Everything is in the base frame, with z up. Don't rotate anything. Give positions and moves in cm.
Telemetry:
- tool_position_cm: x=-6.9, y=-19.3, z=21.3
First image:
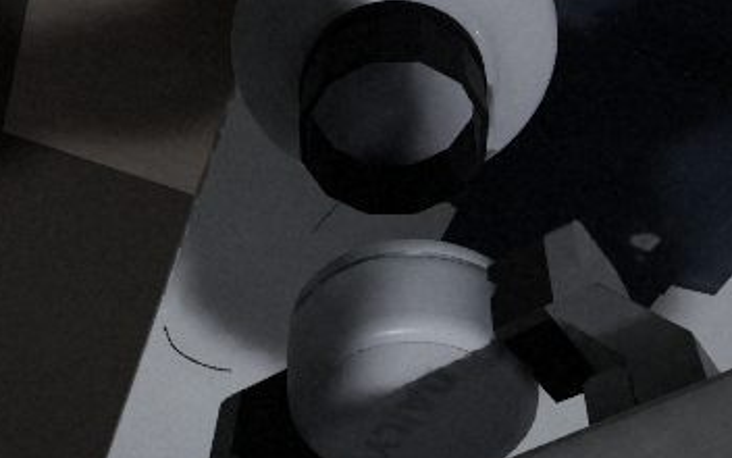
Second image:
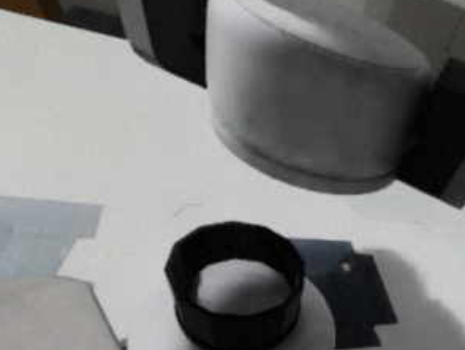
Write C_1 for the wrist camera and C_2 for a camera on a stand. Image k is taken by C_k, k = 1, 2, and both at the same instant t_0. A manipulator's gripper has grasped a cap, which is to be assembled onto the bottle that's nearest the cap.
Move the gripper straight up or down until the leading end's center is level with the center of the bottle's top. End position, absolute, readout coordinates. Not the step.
x=-6.9, y=-19.3, z=18.2
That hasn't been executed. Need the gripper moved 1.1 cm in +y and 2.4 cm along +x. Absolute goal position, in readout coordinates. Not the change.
x=-4.5, y=-18.2, z=21.3
